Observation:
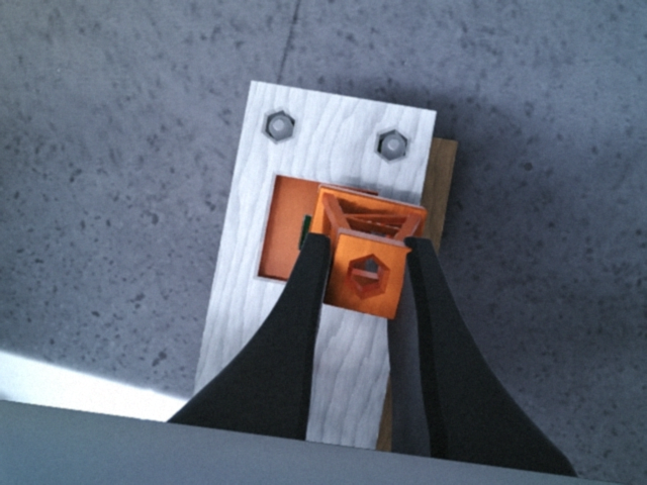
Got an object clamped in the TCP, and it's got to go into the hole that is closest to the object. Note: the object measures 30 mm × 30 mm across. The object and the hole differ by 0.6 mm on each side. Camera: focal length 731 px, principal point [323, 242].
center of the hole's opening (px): [317, 234]
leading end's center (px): [359, 246]
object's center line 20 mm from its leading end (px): [363, 259]
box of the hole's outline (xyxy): [254, 171, 380, 297]
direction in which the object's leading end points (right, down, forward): [0.01, -0.16, 0.99]
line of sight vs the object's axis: 10°
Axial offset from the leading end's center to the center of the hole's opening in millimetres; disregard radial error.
Hard to tell from nearly end-on: roughly 0 to 11 mm. A side view would settle it.
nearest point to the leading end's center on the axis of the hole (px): [315, 232]
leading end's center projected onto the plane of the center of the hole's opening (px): [360, 247]
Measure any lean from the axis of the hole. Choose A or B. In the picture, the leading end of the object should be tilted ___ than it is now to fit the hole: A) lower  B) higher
A
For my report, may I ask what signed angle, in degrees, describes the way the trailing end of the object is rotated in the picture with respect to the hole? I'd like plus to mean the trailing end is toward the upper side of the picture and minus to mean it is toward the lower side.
-12°
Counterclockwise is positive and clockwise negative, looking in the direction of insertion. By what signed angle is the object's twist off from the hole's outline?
-3°
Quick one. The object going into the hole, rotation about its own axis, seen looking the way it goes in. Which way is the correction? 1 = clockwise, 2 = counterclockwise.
2
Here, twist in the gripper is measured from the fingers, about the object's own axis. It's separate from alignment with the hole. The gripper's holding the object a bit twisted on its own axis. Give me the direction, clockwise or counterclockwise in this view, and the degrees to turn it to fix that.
Counterclockwise, 6°
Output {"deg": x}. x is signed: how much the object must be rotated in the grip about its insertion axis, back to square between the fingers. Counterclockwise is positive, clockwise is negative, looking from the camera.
{"deg": 6}
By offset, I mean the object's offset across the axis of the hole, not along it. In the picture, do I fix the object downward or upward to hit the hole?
Fix it upward in the picture.
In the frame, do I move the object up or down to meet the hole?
up
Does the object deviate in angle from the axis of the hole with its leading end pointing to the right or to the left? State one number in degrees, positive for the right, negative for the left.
-3
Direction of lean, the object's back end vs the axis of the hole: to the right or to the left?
right
